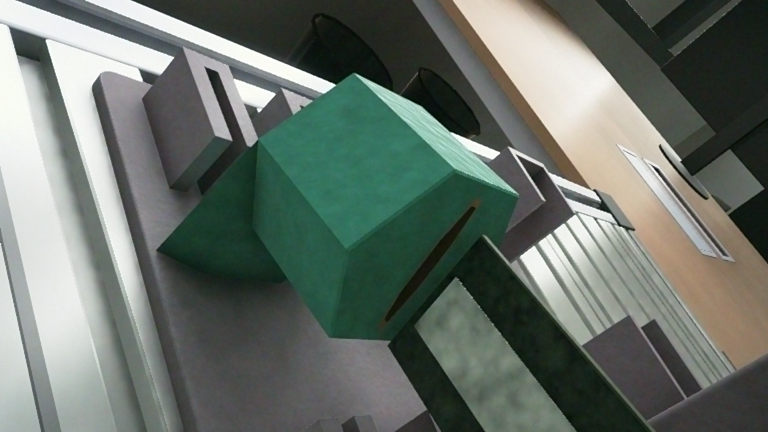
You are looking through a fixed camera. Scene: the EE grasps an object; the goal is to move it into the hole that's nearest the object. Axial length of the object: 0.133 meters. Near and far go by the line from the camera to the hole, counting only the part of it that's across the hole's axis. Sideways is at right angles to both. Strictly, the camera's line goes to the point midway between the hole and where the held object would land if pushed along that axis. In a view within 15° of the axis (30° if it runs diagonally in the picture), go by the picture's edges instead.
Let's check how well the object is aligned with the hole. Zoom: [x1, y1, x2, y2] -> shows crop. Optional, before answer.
[160, 62, 530, 432]
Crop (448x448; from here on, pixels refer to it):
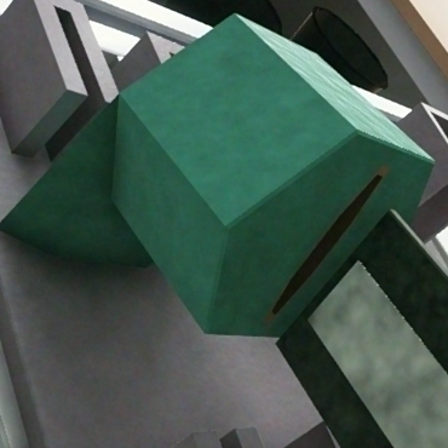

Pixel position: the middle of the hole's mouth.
(324, 247)

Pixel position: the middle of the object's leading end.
(332, 279)

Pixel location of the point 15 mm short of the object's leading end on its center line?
(381, 345)

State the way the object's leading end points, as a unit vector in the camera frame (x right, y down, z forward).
[-0.46, -0.62, 0.63]

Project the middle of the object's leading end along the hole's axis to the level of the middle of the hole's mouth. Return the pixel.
(310, 253)

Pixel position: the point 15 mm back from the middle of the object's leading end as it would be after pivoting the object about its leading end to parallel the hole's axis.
(388, 343)

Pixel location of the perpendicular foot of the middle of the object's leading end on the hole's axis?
(346, 272)

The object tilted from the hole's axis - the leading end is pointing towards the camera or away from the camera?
Away

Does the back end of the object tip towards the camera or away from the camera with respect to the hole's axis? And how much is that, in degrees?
4 deg towards

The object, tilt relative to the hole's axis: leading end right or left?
Right

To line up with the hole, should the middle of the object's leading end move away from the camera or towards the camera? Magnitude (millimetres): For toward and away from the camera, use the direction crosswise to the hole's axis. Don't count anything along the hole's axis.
1.6 mm away

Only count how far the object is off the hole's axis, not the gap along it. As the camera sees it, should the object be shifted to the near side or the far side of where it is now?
the far side

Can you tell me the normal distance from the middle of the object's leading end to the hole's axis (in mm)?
2.9
